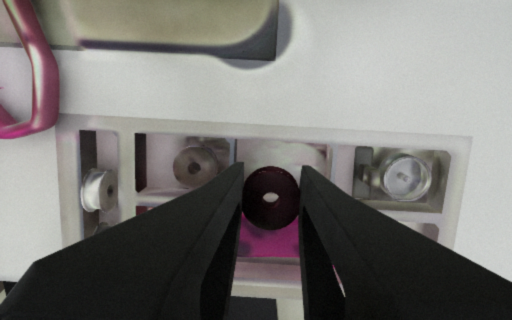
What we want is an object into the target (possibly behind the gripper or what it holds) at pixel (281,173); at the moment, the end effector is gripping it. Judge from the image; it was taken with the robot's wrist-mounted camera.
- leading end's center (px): [270, 194]
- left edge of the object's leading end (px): [241, 193]
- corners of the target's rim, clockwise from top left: [234, 138], [334, 144], [327, 206], [231, 201]
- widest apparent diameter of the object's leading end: 57 px
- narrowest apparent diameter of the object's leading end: 55 px
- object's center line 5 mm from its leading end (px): [270, 198]
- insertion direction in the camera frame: [0.03, -0.18, 0.98]
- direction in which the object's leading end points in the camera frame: [0.03, -0.18, 0.98]
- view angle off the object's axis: 16 degrees
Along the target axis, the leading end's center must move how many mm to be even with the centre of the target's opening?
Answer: Hard to tell when looking along the axis: about 21 to 37 mm. A look from the side would settle it.
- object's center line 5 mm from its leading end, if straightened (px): [270, 198]
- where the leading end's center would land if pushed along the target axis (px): [269, 174]
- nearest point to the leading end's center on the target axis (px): [286, 193]
